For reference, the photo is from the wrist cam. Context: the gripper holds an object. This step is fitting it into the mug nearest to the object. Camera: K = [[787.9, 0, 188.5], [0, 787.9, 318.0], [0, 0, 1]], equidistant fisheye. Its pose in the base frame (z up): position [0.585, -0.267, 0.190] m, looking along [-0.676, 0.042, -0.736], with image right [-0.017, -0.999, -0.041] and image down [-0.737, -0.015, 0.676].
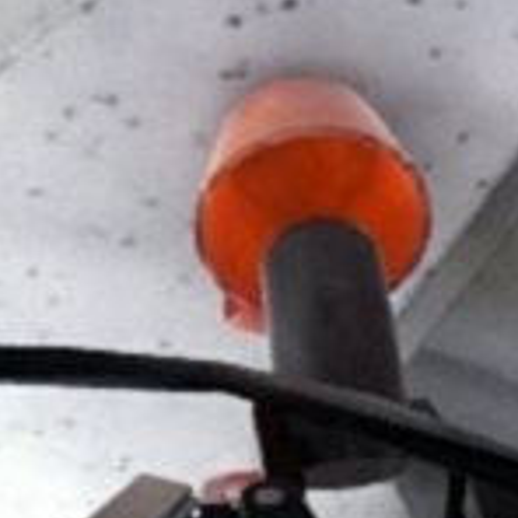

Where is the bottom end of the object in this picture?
[318, 245]

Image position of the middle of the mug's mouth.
[314, 233]

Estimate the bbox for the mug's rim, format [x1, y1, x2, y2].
[203, 136, 423, 315]

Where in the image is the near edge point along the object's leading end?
[314, 216]

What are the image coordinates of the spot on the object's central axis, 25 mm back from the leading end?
[332, 343]

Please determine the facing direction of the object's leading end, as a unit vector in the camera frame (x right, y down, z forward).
[-0.05, -0.89, 0.46]

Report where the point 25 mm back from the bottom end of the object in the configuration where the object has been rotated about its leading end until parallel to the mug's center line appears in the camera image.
[328, 318]

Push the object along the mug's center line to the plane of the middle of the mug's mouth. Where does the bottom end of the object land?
[317, 233]

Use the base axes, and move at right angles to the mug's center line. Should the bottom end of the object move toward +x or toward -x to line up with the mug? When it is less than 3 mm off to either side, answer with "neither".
neither

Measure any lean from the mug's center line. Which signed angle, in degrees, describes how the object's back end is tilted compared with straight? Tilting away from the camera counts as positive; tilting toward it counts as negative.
+21°

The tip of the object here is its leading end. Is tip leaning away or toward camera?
toward

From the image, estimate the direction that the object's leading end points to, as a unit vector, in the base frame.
[0.35, 0.08, -0.93]

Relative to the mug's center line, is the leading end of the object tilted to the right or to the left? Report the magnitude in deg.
1° left

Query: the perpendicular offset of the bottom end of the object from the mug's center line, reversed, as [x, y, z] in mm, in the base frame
[0.2, 0.6, 0.0]

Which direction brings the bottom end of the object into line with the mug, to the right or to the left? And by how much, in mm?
0.6 mm left
